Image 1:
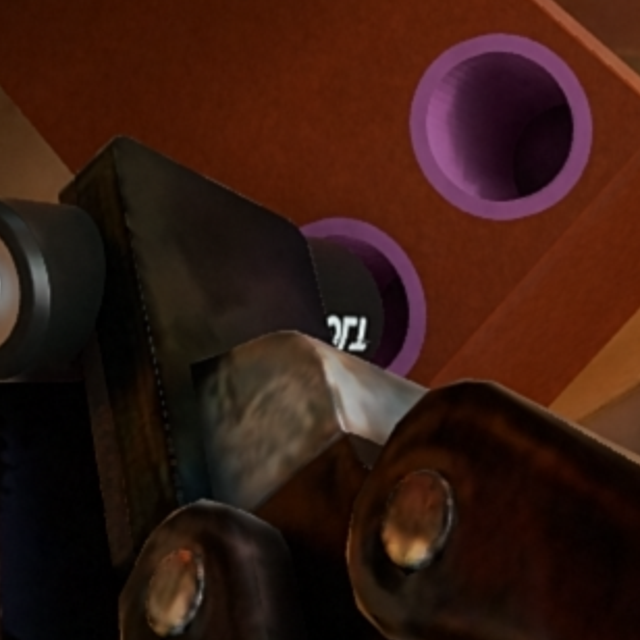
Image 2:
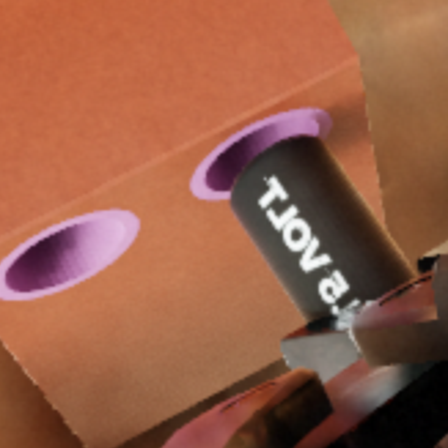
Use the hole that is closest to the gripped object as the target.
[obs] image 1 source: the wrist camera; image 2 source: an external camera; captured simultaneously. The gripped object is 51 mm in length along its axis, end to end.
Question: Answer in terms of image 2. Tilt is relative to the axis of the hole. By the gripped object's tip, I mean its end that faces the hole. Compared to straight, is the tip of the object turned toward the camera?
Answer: No
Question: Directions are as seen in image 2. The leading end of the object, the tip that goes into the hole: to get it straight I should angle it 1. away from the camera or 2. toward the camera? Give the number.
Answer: 2
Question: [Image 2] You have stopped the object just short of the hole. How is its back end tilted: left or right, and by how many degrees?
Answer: Right, 6°
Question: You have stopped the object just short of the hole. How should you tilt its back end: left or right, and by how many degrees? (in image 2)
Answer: Left, 6°
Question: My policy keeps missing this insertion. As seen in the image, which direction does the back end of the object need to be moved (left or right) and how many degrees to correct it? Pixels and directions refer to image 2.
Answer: Left, 6 degrees
